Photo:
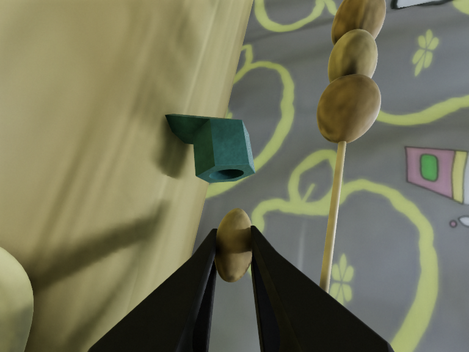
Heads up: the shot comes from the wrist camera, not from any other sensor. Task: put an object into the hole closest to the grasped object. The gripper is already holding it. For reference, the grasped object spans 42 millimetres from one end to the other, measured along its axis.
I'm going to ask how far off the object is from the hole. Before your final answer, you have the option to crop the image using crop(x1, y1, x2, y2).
crop(120, 130, 300, 310)
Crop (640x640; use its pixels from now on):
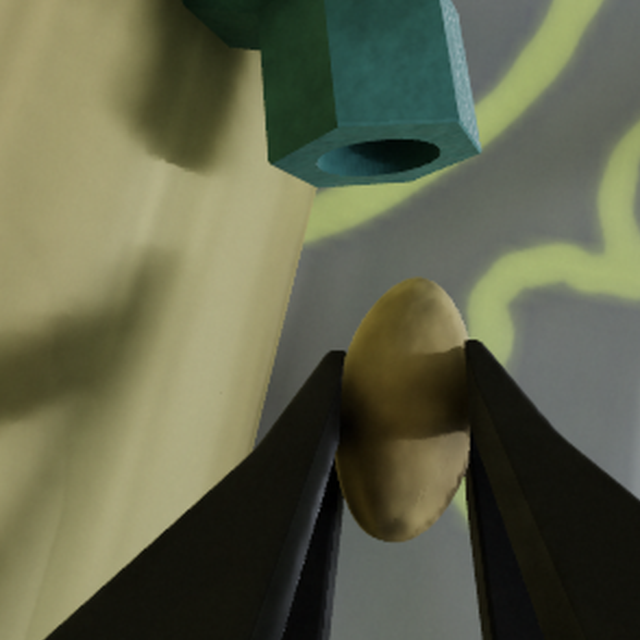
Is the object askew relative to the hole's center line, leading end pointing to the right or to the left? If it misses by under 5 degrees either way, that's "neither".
right
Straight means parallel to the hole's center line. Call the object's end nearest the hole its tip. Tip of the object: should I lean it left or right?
Left.
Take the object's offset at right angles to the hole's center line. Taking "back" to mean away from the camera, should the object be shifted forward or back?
forward
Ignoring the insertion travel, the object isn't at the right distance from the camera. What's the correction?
Bring it closer to the camera.
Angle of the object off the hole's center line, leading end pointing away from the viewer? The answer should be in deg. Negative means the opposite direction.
20
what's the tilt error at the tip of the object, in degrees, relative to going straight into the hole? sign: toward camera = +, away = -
-20°
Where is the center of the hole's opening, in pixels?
[379, 158]
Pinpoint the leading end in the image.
[421, 280]
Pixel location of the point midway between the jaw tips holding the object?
[403, 373]
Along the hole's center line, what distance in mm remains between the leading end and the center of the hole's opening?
22.9 mm
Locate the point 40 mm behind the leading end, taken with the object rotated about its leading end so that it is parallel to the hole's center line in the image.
[454, 519]
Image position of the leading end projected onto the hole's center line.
[394, 280]
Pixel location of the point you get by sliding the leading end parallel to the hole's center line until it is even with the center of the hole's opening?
[405, 163]
